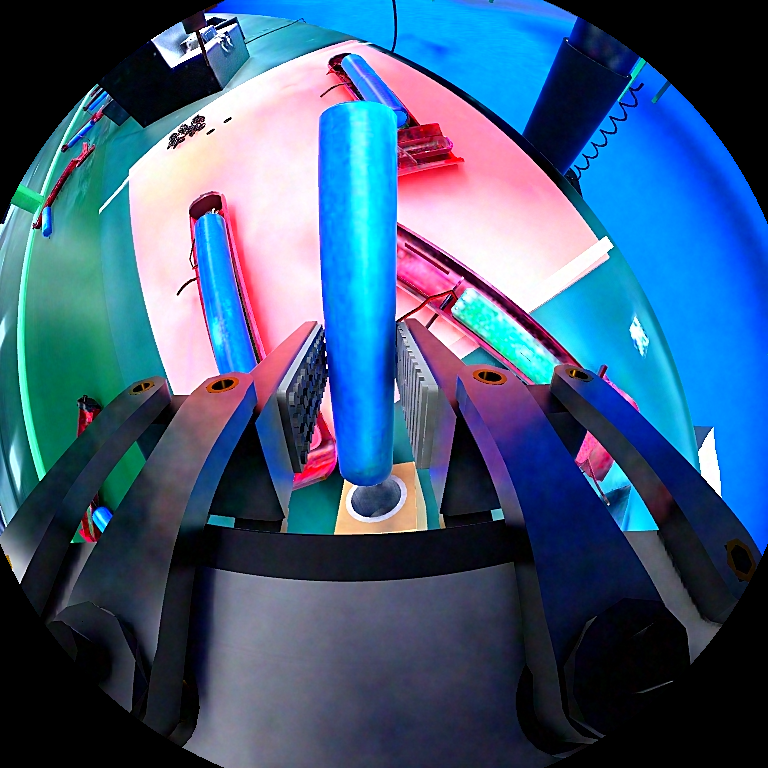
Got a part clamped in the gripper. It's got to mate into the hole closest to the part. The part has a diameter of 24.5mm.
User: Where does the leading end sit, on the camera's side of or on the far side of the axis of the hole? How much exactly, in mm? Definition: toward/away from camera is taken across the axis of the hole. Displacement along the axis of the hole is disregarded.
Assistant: 3.8 mm to the far side

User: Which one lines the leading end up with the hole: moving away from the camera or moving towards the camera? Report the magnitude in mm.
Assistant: 3.8 mm towards

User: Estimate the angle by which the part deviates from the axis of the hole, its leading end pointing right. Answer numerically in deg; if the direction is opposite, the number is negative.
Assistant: -13

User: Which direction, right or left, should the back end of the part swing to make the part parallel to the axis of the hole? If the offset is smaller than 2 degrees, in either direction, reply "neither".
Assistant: Left
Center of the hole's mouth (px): (375,496)
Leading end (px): (366,469)
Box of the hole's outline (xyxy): [350, 477, 401, 517]
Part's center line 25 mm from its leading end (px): (364,427)
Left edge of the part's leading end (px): (341,475)
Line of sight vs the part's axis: 44 degrees
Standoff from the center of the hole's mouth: 15.8 mm
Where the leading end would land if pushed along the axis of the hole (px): (375,490)
